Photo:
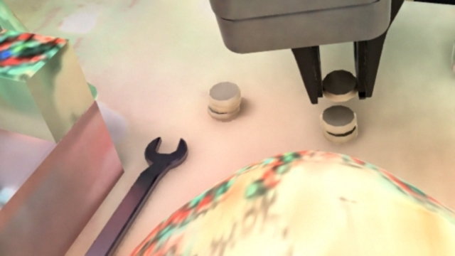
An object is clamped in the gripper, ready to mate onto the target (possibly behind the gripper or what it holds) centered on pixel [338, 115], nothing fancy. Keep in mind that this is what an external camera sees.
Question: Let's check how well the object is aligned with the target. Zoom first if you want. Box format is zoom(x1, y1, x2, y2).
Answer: zoom(310, 50, 410, 150)
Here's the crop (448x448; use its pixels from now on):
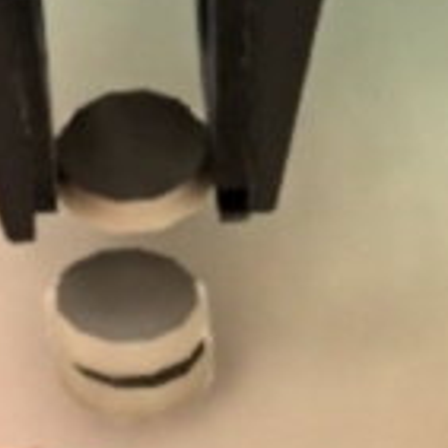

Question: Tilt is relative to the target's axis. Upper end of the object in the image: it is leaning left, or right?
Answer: left

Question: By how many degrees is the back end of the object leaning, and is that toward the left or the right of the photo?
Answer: 3°, toward the left.
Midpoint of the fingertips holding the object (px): (135, 189)

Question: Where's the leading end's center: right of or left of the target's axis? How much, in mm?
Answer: Right, 0.6 mm
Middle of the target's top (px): (126, 294)
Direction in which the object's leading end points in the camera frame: [0.21, 0.57, 0.79]

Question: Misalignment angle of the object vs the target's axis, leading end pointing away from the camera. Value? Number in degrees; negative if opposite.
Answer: 11
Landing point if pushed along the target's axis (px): (132, 268)
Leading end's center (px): (133, 174)

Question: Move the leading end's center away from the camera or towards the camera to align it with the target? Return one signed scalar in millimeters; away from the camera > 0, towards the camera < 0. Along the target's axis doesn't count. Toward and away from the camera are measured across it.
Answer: -3.9

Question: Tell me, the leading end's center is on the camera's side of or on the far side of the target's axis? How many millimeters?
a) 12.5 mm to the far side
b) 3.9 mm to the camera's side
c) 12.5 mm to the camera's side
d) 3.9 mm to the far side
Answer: d
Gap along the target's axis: 12.5 mm
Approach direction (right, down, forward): [0.14, 0.72, 0.68]
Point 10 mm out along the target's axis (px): (127, 219)
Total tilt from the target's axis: 12°
